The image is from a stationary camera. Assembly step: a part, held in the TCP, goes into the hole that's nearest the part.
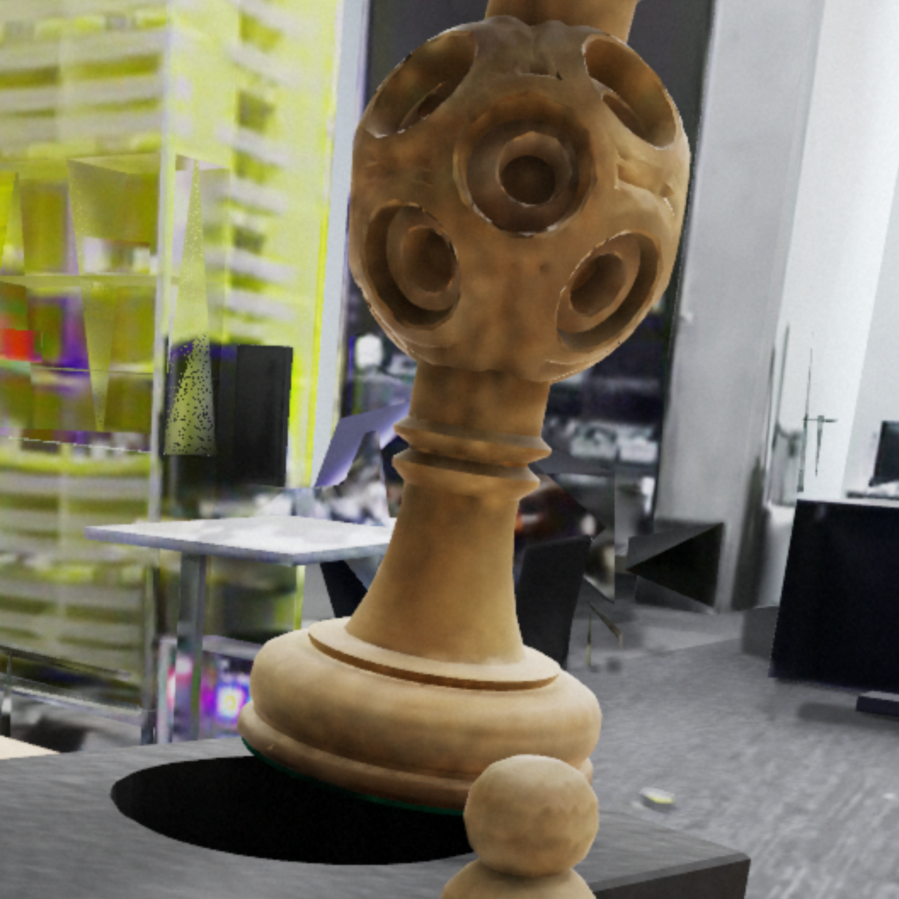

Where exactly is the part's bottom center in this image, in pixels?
[412, 762]
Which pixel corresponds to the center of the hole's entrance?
[311, 803]
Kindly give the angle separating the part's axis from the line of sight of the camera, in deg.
76°
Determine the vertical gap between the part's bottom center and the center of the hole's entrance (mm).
4 mm
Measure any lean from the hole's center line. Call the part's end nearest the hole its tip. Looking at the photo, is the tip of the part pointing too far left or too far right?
It's pointing too far left.
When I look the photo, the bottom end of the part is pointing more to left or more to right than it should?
left
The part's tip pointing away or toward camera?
away
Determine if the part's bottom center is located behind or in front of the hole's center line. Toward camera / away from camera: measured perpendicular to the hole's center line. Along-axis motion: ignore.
Behind
